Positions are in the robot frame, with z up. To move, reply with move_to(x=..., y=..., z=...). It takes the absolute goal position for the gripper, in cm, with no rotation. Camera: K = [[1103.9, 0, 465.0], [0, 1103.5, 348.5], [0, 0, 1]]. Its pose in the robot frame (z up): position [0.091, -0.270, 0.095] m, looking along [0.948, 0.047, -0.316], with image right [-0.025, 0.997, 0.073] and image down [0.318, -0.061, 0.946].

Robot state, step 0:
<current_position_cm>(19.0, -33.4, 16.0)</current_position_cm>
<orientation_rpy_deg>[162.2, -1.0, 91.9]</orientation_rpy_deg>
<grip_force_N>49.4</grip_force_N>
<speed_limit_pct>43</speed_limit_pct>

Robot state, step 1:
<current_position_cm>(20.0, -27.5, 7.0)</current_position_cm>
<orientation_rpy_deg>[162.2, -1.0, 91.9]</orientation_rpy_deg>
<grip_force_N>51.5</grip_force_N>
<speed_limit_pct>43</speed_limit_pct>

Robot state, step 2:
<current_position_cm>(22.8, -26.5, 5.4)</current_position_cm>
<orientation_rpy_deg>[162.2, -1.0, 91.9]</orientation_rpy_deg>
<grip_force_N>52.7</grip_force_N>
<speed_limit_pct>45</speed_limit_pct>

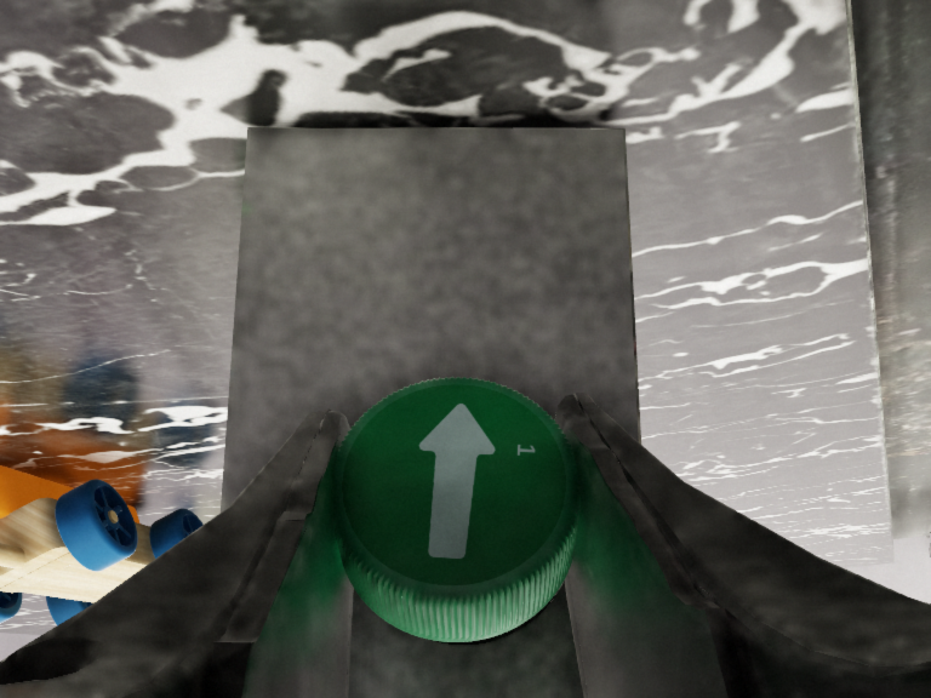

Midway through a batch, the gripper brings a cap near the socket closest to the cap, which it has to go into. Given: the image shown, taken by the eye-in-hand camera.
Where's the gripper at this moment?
(22.8, -26.5, 5.4)
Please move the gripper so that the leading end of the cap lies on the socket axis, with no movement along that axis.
move_to(x=22.8, y=-26.4, z=5.1)
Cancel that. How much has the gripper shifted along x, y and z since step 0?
(3.8, 6.9, -10.6)
